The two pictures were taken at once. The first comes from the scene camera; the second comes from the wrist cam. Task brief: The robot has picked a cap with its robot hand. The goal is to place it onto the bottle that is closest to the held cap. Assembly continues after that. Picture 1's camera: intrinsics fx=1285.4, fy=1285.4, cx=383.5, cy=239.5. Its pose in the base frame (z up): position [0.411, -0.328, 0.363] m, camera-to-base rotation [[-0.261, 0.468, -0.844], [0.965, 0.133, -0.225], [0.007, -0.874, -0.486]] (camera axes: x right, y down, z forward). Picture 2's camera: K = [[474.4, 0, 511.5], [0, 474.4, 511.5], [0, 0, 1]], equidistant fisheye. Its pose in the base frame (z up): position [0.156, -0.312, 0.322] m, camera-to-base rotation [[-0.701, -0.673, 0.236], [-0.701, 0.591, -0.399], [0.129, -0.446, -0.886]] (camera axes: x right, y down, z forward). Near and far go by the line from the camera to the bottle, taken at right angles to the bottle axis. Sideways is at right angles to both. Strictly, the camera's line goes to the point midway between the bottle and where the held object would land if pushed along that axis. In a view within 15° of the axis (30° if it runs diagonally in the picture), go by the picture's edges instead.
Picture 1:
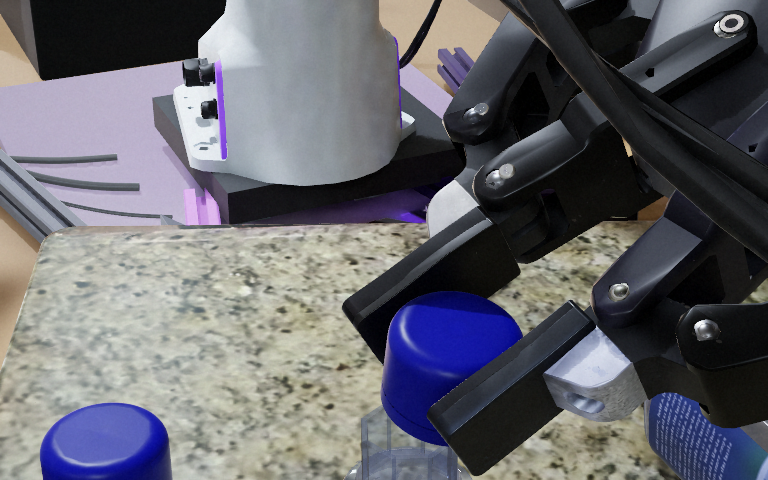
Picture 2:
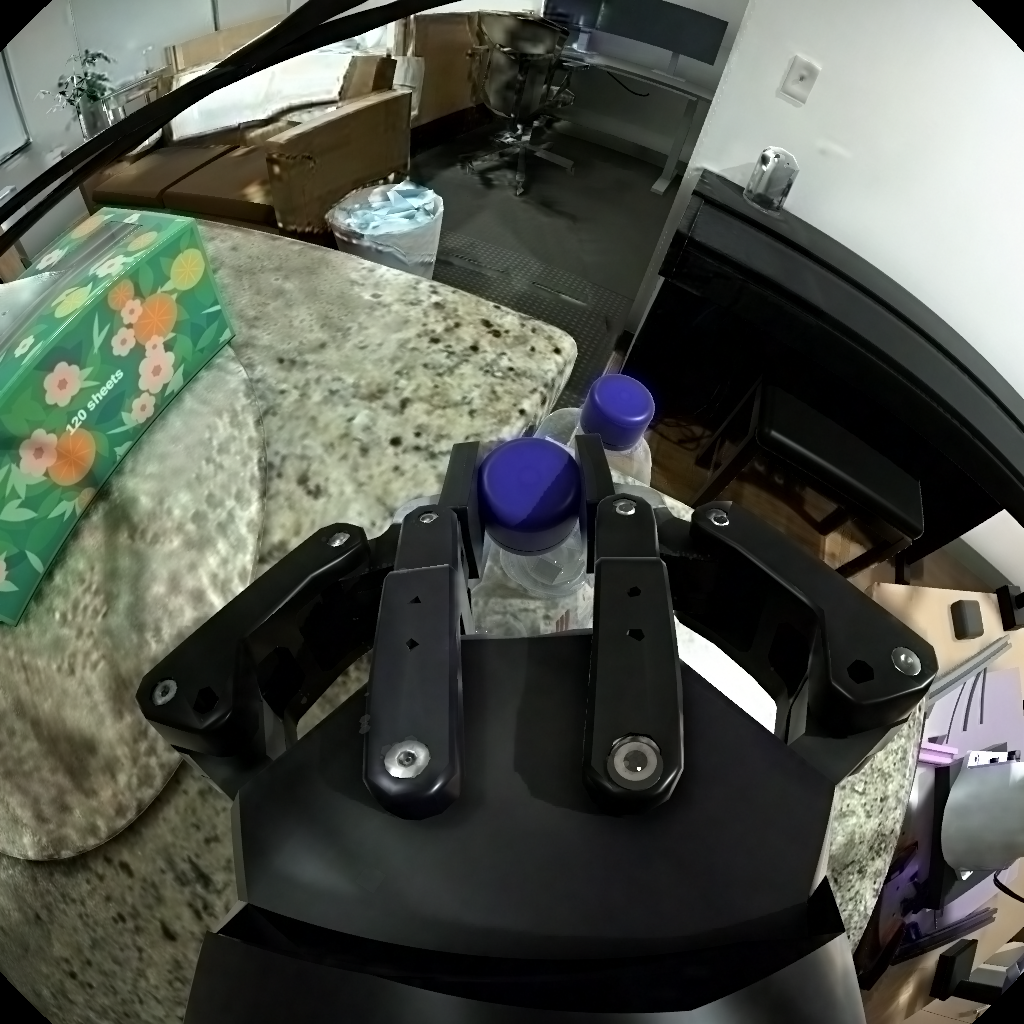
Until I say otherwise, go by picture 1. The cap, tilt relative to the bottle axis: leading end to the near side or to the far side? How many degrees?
8° to the far side
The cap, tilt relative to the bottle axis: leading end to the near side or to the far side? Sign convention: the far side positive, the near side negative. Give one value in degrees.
8
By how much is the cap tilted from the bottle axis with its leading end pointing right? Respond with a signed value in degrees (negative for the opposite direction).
-5
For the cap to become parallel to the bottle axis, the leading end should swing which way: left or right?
Right
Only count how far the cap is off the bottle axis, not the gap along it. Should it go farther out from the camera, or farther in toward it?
Farther out from the camera, 12.2 mm.
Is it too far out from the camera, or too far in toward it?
Too far in toward the camera, 12.2 mm.
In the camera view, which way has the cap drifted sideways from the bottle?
To the right
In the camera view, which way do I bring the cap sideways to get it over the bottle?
To the left
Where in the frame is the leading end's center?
(446, 398)
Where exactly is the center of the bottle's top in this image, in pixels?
(409, 428)
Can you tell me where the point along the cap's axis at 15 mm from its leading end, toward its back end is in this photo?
(455, 348)
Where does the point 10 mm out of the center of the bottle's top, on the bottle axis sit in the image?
(409, 393)
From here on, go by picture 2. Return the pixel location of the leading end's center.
(529, 511)
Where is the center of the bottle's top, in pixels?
(563, 536)
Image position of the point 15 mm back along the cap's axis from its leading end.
(529, 486)
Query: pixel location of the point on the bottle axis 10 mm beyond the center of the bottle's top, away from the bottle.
(570, 523)
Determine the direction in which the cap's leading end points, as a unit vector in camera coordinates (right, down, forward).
[0.04, 0.45, 0.89]
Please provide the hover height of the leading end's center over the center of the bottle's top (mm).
17.7
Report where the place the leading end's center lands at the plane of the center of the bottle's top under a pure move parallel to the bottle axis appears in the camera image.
(521, 535)
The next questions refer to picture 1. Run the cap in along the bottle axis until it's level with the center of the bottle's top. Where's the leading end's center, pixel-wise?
(444, 462)
